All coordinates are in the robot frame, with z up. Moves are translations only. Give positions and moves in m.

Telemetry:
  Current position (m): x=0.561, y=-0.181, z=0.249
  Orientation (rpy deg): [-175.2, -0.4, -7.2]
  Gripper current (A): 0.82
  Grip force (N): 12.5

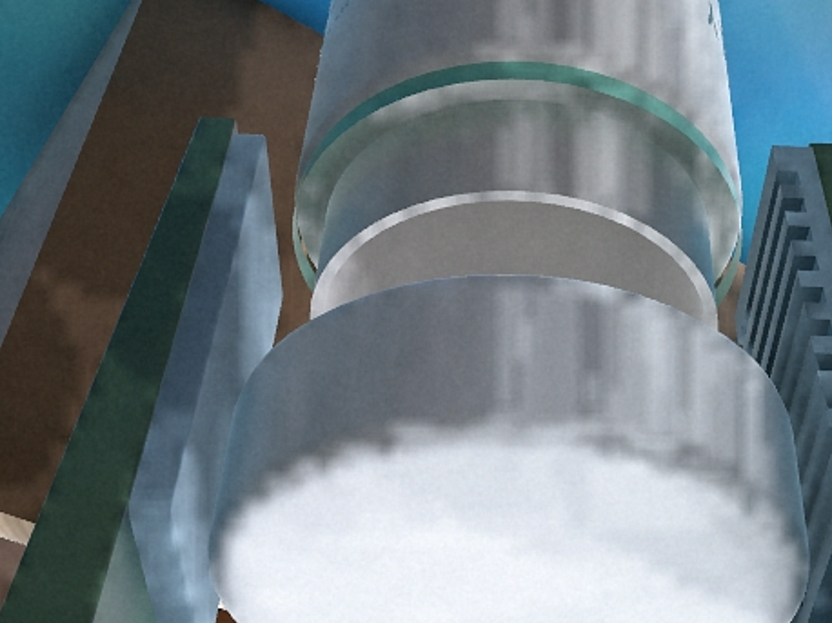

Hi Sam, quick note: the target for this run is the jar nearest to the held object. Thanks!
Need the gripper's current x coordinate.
0.561 m
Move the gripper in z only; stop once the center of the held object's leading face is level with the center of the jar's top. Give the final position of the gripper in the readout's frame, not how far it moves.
x=0.561, y=-0.181, z=0.230
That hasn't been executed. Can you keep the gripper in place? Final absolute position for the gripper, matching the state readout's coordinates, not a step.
x=0.561, y=-0.181, z=0.249
